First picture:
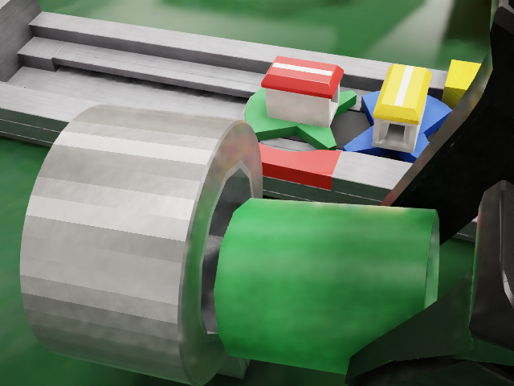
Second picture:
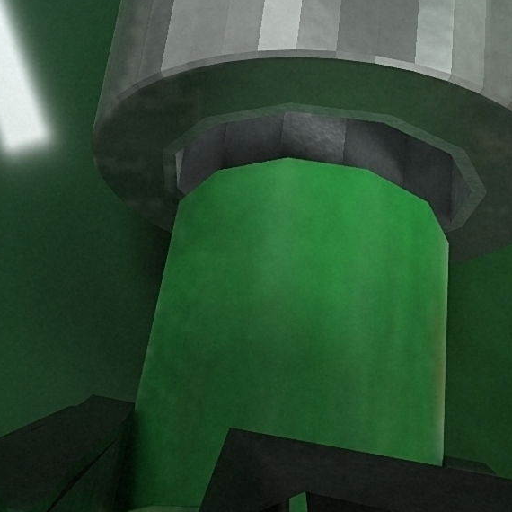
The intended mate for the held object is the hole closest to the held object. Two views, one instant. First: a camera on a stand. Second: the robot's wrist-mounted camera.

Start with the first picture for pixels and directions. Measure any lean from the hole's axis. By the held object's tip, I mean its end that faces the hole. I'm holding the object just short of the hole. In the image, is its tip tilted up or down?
Down
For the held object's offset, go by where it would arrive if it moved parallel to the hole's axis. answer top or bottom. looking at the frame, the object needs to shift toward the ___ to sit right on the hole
top
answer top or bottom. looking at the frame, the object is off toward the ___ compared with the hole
bottom
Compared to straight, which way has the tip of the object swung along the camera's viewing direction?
Away from the camera
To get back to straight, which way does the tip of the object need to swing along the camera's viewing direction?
Toward the camera
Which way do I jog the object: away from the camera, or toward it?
toward
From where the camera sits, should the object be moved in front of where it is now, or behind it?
in front
